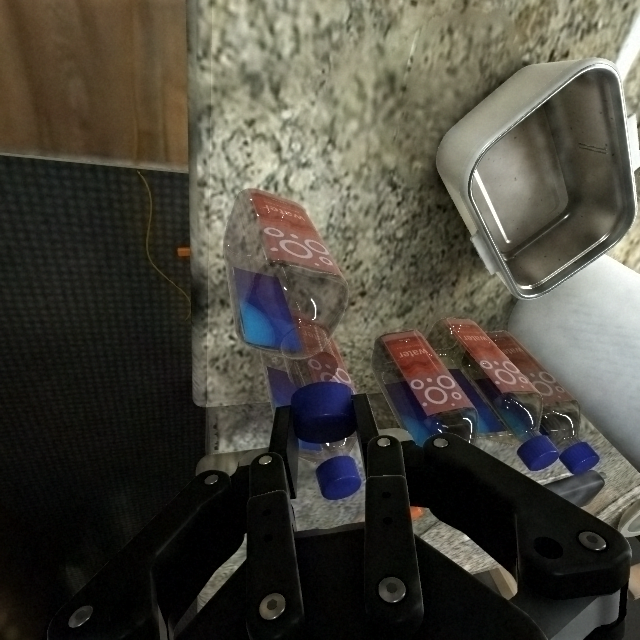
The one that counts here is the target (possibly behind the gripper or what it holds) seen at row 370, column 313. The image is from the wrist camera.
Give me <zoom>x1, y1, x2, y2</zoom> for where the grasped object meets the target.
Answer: <zoom>280, 340, 410, 470</zoom>
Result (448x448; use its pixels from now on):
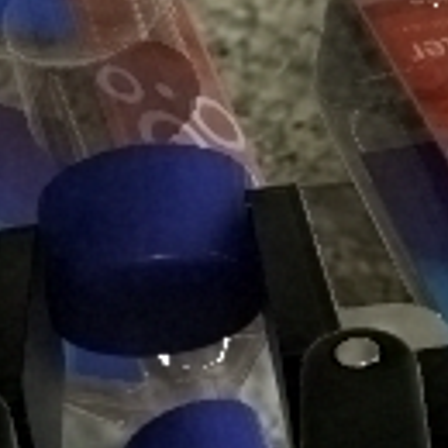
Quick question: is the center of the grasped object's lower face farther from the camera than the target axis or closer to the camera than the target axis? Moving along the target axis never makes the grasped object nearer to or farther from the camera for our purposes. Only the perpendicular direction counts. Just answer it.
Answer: farther
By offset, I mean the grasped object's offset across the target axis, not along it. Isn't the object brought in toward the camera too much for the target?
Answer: No
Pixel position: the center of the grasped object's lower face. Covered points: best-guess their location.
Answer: [146, 202]
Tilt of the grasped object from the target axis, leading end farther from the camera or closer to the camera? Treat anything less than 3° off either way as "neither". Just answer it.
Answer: closer
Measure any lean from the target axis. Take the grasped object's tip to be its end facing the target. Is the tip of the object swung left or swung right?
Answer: It's swung right.
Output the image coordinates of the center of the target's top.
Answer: [115, 106]
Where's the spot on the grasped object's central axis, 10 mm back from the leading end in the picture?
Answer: [153, 267]
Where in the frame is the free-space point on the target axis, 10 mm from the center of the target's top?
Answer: [133, 156]
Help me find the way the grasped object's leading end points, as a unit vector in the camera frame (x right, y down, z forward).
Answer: [-0.10, -0.75, 0.66]
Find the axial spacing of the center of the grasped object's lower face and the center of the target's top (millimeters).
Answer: 14
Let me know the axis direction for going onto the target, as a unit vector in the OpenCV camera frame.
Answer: [-0.26, -0.61, 0.75]
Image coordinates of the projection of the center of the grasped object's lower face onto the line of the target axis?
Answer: [141, 178]
